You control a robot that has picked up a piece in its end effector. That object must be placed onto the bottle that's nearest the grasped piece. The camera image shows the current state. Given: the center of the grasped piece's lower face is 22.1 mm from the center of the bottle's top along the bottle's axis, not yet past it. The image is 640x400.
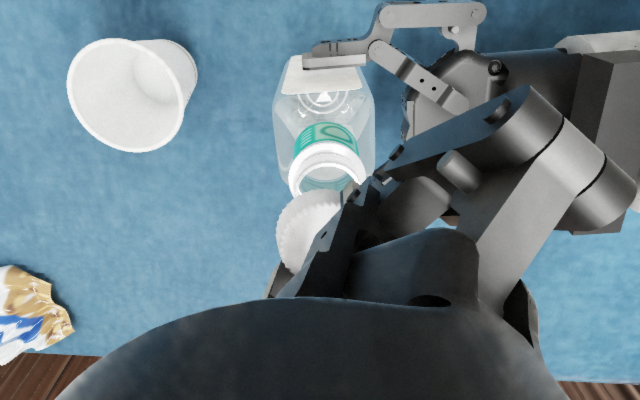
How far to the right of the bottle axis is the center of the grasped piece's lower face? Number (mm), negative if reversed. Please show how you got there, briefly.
Leading end at (319, 228), bottle at (327, 193)
Gap along the axis ≈ 22.1 mm
Pushed straight on, it lands at (319, 203)
Its miss has a component of 8.4 px left
Scale that way ≈ 2.19 px/mm
Offset = 8.4 / 2.19 = 3.8 mm
=> -3.8
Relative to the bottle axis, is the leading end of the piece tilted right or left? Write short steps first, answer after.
Leading end at (319, 228)
10 mm back along its center line: (324, 240)
If it were straight, that would be at (319, 242)
The difference has a component of 4.7 px right
At about 2.55 px/mm, that's 4.7 / 2.55 = 1.8 mm
Its rear end leans asin(1.8 / 10) = 10° that way, so its leading end points left
=> left
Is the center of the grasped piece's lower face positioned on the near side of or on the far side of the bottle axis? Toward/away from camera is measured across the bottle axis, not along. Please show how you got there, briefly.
Leading end at (319, 228), bottle at (327, 193)
Gap along the axis ≈ 22.1 mm
Pushed straight on, it lands at (319, 203)
Its miss has a component of 9.3 px to the far side
Scale that way ≈ 1.94 px/mm
Offset = 9.3 / 1.94 = 4.8 mm
=> far side
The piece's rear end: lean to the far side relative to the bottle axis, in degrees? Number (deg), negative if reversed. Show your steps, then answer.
Leading end at (319, 228)
10 mm back along its center line: (324, 240)
If it were straight, that would be at (319, 242)
The difference has a component of 1.3 px to the near side
At about 2.13 px/mm, that's 1.3 / 2.13 = 0.6 mm
Its rear end leans asin(0.6 / 10) = 3° that way, so its leading end points to the far side
=> -3
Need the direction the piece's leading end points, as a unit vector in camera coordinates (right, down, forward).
[-0.19, -0.41, 0.89]
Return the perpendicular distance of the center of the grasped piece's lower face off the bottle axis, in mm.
6.1 mm
